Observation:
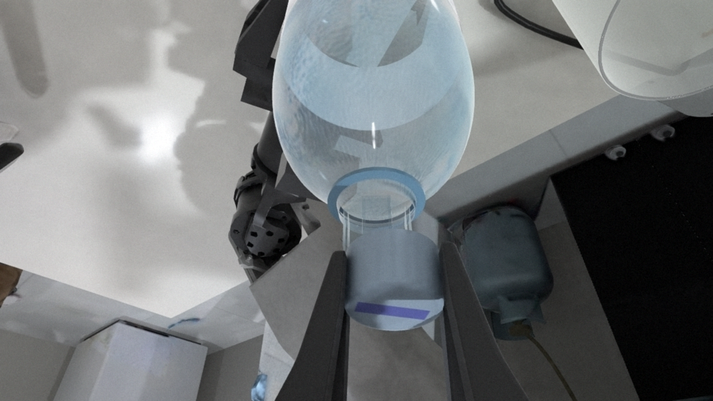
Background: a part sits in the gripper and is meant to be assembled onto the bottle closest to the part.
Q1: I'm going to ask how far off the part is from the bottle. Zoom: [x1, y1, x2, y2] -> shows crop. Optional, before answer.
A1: [330, 190, 500, 360]
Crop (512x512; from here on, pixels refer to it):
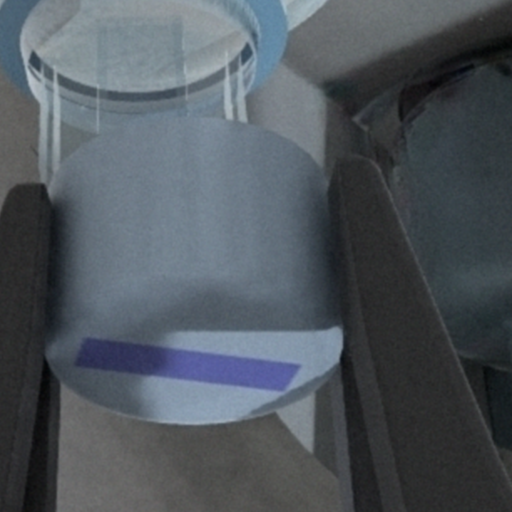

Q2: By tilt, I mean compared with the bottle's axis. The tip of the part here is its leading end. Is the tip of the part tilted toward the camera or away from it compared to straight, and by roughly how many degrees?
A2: Away from the camera, 4.1°

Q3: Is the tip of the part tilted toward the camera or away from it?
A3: away
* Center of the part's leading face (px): (187, 205)
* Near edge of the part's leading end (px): (185, 116)
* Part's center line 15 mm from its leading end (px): (192, 339)
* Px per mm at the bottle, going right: 9.8
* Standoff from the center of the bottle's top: 2.0 mm
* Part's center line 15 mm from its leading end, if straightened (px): (196, 344)
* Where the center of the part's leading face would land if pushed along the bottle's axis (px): (186, 188)
